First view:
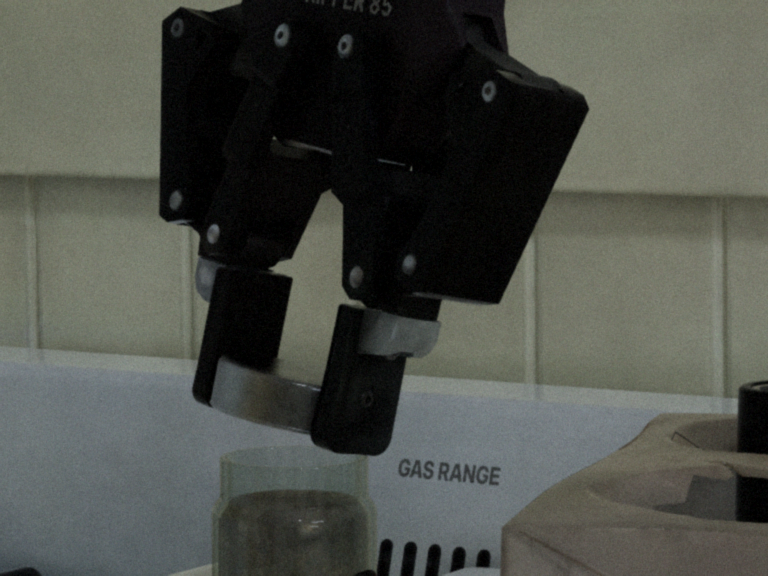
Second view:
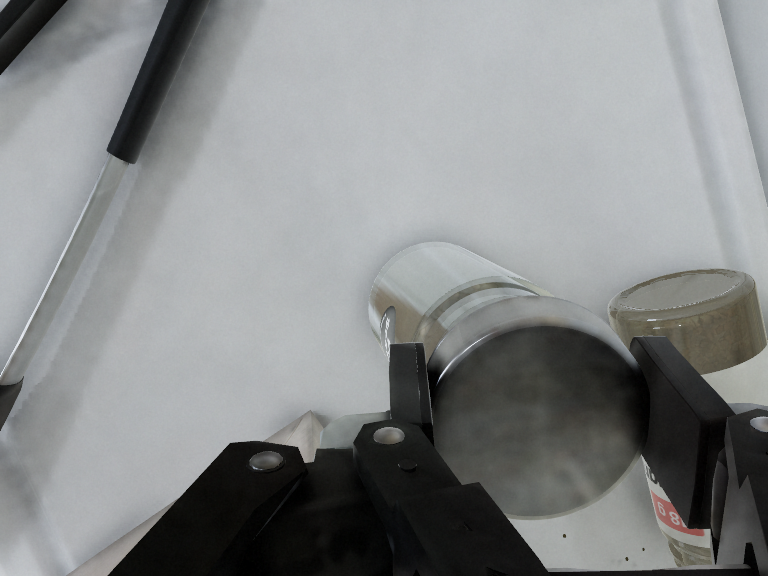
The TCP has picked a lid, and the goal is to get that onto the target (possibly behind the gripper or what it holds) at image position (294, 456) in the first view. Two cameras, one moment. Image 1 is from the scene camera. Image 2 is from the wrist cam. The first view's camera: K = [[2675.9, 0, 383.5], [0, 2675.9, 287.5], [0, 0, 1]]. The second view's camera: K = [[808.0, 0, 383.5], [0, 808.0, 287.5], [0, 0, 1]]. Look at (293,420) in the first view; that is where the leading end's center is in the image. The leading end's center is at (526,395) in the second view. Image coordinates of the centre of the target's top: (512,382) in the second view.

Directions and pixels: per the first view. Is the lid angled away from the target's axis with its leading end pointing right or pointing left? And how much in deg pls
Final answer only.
Left, 11°
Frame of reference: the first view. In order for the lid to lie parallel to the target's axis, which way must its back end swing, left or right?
Left
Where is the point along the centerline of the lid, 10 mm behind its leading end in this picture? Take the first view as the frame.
(301,383)
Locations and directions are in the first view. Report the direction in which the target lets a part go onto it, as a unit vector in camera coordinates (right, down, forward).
[0.00, 1.00, 0.09]
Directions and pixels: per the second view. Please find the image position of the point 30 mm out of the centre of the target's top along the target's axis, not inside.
(559,427)
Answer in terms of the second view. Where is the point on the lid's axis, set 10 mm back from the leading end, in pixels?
(536,418)
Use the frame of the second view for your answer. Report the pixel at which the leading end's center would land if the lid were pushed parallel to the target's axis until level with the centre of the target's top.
(513,382)
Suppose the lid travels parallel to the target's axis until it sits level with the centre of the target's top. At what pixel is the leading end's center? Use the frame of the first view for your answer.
(293,456)
